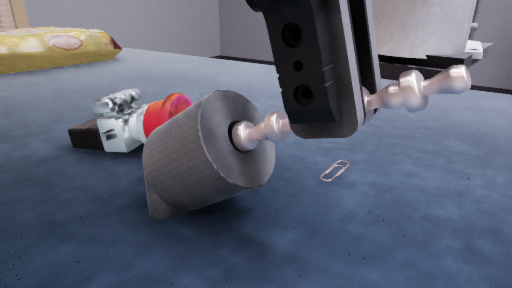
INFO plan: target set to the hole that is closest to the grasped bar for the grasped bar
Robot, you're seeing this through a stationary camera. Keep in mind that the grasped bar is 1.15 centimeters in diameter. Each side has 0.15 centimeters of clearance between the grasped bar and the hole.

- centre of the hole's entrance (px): (241, 137)
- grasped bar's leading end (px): (241, 136)
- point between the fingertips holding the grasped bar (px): (335, 102)
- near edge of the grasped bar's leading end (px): (232, 141)
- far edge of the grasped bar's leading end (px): (249, 132)
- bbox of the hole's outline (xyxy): [227, 120, 253, 154]
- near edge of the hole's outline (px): (230, 142)
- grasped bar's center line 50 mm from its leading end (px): (360, 105)
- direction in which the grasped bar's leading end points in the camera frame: [-0.75, 0.18, 0.64]
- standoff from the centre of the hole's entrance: 2.3 mm
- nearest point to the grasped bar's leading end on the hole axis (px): (245, 135)
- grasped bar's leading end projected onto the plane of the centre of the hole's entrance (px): (237, 138)
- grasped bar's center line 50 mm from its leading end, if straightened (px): (354, 81)
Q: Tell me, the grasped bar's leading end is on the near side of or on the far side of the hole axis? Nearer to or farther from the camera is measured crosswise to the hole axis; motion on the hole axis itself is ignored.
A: near side
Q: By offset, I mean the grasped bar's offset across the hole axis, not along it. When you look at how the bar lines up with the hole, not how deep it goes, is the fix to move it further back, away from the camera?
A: Yes
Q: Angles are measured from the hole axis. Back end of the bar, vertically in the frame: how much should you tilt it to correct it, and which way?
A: 9°, up
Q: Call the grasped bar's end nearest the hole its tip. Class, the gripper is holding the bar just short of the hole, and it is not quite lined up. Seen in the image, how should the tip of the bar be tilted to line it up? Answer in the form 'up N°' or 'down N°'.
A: down 9°
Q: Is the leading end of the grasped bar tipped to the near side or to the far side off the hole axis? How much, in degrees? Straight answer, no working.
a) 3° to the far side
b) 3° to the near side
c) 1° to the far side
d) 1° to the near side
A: a
